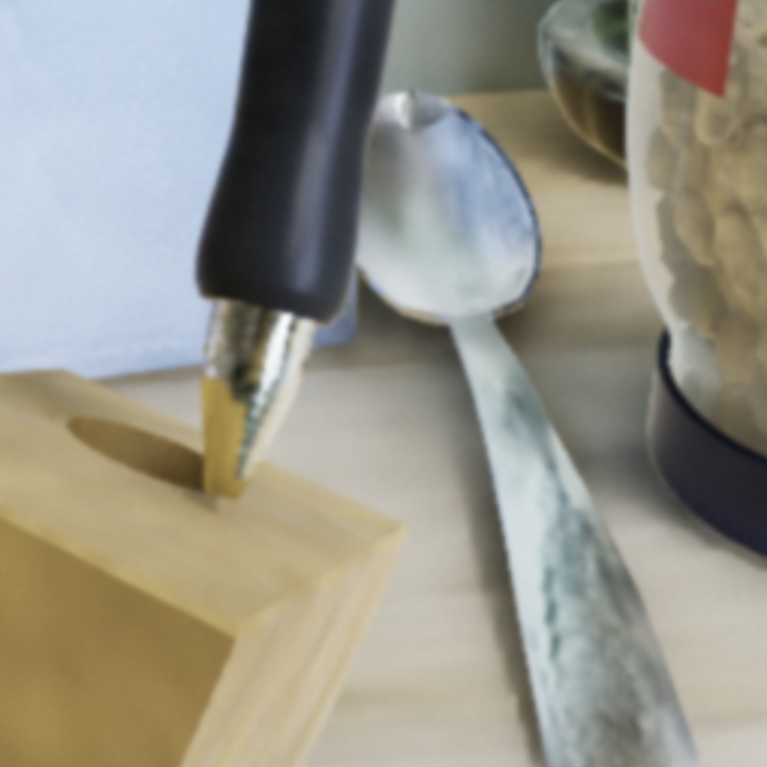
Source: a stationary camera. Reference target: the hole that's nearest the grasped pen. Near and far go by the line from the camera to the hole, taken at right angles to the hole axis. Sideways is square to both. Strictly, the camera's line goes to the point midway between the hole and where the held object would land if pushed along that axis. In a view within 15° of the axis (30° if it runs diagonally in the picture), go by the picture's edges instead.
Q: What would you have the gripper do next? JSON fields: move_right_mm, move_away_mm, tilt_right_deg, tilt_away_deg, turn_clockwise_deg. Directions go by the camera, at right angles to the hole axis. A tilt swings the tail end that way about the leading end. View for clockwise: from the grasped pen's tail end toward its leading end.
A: {"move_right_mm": -6.1, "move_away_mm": 10.4, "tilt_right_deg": 7, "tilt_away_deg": -9, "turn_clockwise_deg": 0}
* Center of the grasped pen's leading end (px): [221, 495]
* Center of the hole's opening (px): [155, 454]
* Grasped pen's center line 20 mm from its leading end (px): [280, 233]
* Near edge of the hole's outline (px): [145, 474]
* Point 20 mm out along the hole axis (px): [236, 222]
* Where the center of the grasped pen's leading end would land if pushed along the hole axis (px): [215, 510]
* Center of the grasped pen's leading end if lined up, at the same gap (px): [160, 441]
